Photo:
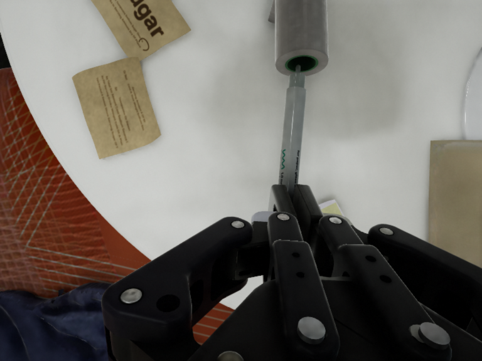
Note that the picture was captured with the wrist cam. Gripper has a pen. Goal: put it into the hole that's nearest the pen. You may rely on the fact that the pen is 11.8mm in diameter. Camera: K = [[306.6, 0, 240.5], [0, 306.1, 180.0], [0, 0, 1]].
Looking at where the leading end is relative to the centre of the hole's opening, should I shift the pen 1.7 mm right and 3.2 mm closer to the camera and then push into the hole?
Not yet. That move goes the wrong way. Swing the pen's back end 6° right and 4° closer to the camera, pivoting on its leading end. Move the pen 1.7 mm right and 3.2 mm farther from the camera. Then guide it straight in.
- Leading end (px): [298, 64]
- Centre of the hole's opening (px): [301, 64]
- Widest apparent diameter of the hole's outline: 29 px
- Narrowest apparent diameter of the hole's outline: 15 px
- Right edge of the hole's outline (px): [316, 62]
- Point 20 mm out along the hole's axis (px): [302, 96]
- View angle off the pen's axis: 65°
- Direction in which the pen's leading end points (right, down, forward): [0.10, -0.99, 0.07]
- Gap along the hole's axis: 2.1 mm
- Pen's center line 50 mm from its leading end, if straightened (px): [299, 148]
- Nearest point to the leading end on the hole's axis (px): [301, 67]
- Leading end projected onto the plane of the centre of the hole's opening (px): [298, 61]
